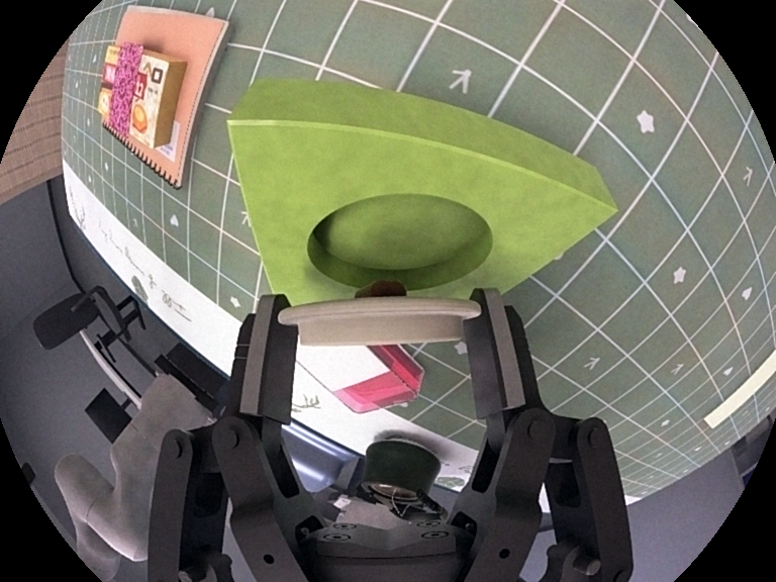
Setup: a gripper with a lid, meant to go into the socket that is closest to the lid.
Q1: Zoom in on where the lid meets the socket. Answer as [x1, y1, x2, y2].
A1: [170, 0, 610, 440]
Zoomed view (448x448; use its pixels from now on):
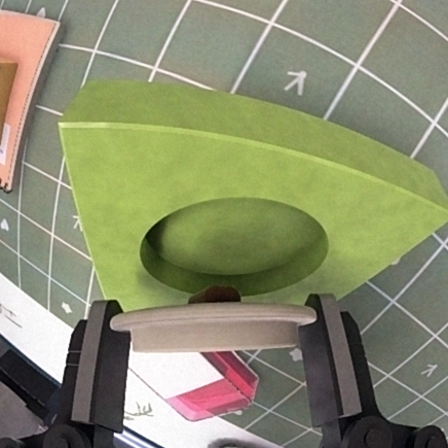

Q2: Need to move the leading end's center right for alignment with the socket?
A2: yes

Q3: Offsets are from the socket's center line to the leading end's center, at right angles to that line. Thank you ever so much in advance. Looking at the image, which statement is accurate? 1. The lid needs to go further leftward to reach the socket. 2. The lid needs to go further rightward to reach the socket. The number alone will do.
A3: 2

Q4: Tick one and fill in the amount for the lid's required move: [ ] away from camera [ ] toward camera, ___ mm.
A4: Away from camera, 3.5 mm

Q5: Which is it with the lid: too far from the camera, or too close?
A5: Too close to the camera, 3.5 mm.

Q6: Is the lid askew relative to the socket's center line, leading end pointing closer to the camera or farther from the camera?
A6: closer

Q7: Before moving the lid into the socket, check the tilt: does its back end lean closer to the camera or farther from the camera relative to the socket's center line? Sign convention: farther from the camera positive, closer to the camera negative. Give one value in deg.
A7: +12
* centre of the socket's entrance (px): (234, 261)
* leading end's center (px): (212, 290)
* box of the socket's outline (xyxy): [139, 197, 328, 297]
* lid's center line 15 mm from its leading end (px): (214, 340)
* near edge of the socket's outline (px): (236, 197)
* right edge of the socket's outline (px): (324, 259)
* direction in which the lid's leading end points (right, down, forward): [-0.04, -0.98, 0.18]

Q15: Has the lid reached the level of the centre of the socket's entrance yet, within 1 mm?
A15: no
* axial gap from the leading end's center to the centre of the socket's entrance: 11.9 mm
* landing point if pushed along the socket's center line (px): (211, 256)
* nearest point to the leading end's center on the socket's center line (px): (236, 294)
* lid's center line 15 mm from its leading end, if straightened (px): (213, 338)
